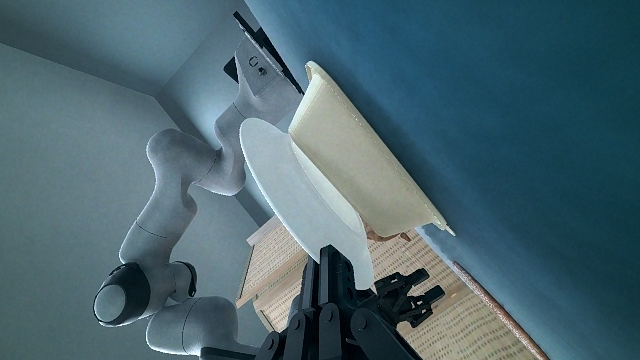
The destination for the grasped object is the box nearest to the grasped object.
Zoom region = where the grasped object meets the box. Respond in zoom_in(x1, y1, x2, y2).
zoom_in(210, 100, 410, 300)
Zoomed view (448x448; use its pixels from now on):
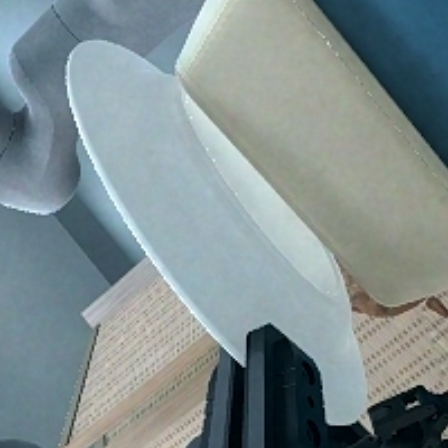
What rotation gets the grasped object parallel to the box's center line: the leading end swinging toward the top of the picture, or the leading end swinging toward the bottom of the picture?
Up
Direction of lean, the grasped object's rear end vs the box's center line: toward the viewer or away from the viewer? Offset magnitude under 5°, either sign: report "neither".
neither
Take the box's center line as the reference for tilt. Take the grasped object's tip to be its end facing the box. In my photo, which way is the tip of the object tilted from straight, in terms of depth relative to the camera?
Toward the camera
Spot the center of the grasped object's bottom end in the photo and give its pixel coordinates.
(268, 187)
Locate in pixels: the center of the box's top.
(279, 181)
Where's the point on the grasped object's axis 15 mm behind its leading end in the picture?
(244, 205)
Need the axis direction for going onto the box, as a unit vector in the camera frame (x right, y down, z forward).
[0.75, -0.65, -0.16]
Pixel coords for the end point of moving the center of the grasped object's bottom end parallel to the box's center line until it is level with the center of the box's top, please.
(277, 179)
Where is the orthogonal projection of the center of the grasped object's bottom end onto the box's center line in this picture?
(269, 189)
